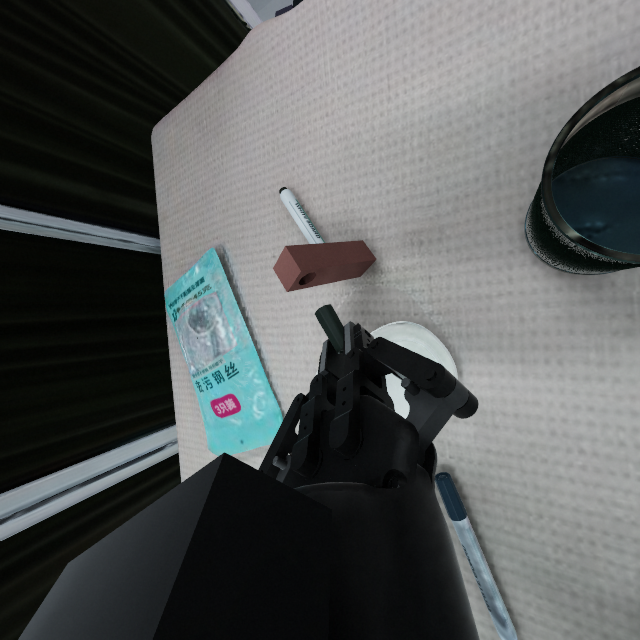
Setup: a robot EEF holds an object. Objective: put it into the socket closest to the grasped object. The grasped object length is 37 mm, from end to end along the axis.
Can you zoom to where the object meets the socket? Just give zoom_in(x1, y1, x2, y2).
zoom_in(250, 250, 380, 380)
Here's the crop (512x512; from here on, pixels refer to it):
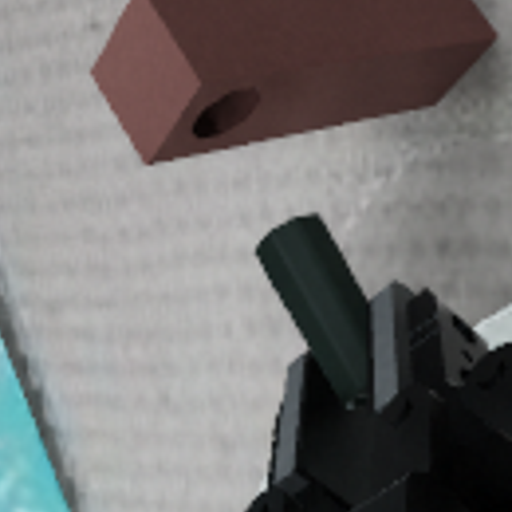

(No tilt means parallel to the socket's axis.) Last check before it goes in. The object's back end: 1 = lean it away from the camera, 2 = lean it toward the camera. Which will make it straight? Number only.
1

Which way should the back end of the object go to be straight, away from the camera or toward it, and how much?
Away from the camera, 7 degrees.

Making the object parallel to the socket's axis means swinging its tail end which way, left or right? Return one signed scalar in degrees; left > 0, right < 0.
-2

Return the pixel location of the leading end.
(288, 236)

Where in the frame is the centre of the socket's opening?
(226, 113)

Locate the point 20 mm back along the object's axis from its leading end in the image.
(335, 318)

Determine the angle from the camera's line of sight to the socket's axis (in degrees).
66

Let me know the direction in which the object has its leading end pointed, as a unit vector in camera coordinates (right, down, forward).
[-0.45, -0.81, 0.37]

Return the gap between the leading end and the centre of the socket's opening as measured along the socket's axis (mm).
31.2

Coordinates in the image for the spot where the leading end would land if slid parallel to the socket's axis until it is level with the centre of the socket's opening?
(213, 115)

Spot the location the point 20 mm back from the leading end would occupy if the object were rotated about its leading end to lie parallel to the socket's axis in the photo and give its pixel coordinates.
(340, 319)
